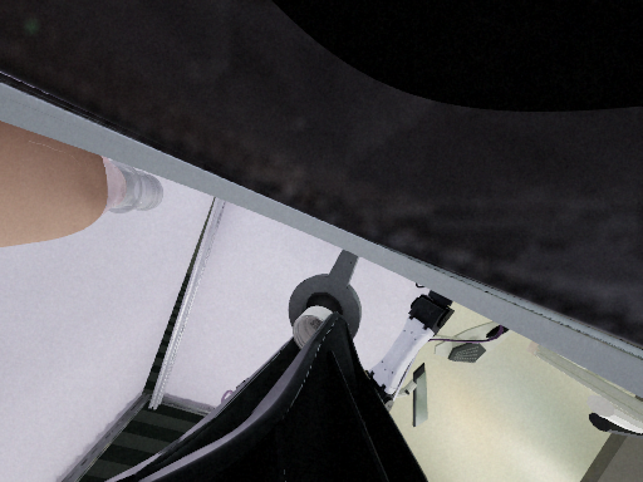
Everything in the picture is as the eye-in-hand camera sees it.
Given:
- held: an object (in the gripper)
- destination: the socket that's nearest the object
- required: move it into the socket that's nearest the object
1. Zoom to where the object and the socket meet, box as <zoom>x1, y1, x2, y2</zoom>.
<zoom>250, 250, 380, 380</zoom>
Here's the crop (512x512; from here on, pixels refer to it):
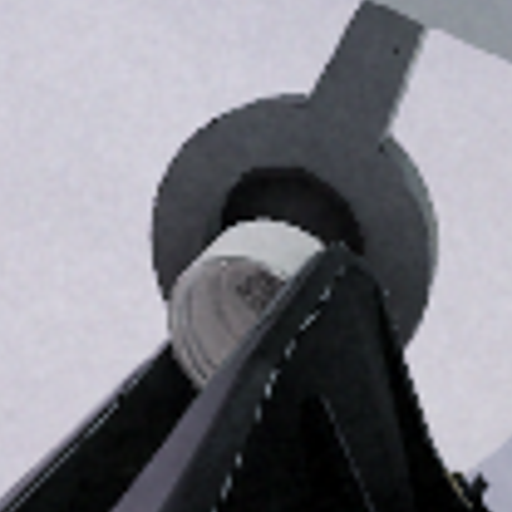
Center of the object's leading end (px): [278, 292]
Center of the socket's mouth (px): [281, 250]
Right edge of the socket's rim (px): [365, 259]
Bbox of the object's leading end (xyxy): [205, 217, 356, 366]
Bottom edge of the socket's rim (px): [281, 336]
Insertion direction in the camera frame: [0.30, 0.03, 0.95]
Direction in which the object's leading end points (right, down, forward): [0.35, -0.18, 0.92]
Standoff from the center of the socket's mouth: 8.6 mm
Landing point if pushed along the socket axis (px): [292, 276]
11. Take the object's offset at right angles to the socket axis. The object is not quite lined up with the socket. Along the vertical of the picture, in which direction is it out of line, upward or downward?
Downward
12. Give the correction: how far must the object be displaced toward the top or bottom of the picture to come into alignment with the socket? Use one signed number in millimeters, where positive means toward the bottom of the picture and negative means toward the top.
-4.6 mm
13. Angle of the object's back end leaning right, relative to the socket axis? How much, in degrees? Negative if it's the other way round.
-3
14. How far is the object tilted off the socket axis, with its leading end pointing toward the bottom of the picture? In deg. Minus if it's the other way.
-12
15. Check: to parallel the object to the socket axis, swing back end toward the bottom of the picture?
No
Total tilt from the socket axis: 12 degrees
